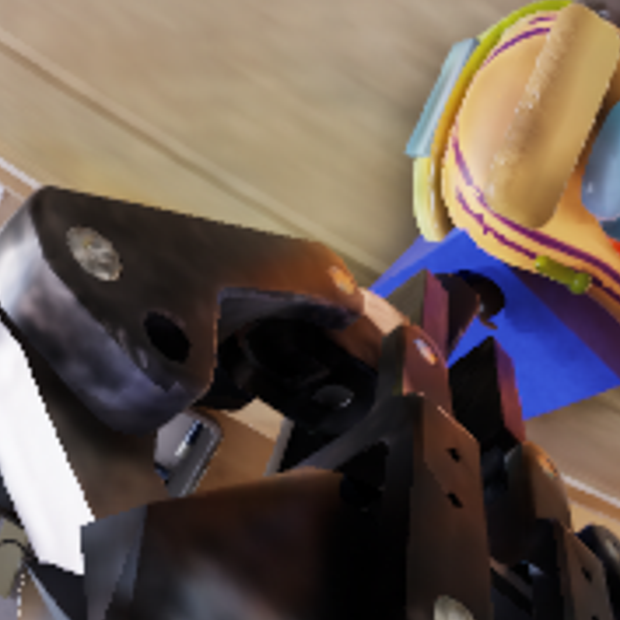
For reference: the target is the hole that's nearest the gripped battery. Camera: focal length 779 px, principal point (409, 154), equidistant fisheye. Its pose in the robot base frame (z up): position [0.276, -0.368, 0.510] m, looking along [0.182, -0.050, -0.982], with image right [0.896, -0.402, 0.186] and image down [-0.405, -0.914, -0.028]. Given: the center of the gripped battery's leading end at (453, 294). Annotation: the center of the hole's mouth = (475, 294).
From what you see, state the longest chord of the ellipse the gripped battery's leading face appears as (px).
60 px

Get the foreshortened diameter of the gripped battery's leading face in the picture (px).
38 px

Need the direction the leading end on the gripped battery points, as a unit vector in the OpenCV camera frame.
[0.46, -0.53, 0.71]

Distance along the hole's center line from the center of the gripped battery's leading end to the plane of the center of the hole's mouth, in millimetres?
9 mm

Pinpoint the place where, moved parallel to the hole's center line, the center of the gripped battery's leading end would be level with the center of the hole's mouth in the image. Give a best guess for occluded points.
(469, 270)

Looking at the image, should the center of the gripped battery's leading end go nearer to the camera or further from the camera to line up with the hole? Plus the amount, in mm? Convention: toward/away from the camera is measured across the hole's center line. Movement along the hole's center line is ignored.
further, 6 mm

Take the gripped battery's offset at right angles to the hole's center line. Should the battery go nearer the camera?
No

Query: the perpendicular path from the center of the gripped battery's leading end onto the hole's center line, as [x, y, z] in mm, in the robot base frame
[-0.3, -7.1, -3.5]

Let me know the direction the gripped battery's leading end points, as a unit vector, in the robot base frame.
[0.76, 0.26, -0.60]

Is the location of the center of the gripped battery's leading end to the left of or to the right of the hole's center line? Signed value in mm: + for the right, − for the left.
-5
